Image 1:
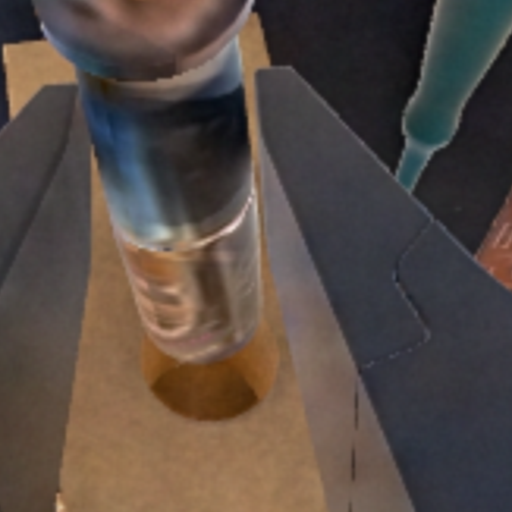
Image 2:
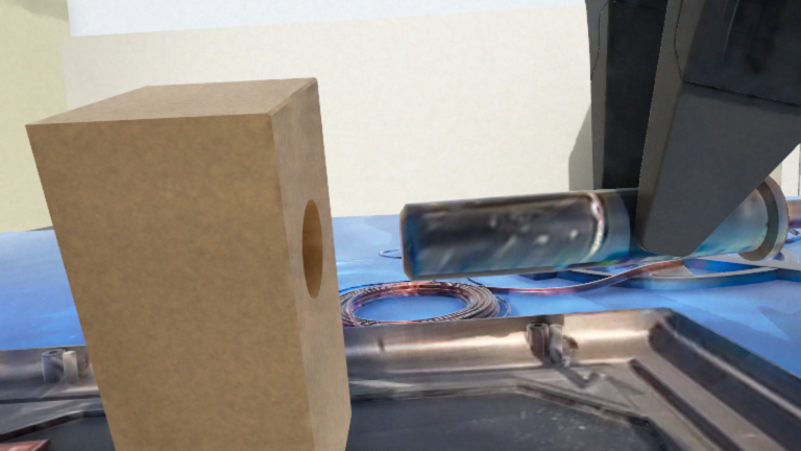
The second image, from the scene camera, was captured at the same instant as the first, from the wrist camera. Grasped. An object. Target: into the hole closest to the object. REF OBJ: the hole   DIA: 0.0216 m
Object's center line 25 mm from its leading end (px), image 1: (189, 238)

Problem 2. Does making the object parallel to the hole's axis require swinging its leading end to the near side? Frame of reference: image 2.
No

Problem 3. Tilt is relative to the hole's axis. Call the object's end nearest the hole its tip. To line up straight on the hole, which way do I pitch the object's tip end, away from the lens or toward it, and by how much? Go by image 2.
Away from the lens, 6°
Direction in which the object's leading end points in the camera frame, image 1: [0.08, 0.56, 0.83]

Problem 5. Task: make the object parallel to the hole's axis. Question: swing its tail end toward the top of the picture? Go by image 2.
No

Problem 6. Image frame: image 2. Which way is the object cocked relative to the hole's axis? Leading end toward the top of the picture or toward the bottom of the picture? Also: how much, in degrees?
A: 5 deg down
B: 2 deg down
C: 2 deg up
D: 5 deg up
B
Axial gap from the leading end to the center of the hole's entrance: 19.1 mm

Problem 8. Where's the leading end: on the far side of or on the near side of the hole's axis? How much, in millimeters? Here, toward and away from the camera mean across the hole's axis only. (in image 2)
1.8 mm to the far side

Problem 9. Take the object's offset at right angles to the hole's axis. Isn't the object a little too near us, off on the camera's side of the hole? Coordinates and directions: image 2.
No
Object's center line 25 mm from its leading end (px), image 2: (514, 234)
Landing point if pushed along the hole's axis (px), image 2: (315, 246)
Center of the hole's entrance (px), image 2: (313, 248)
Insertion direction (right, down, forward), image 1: [-0.03, 0.57, 0.82]
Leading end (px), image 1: (202, 310)
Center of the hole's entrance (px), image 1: (209, 355)
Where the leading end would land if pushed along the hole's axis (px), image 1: (197, 356)
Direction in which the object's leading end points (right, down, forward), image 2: [-1.00, 0.07, -0.04]
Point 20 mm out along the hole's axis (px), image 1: (215, 307)
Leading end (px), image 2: (401, 243)
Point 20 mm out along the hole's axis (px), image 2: (405, 245)
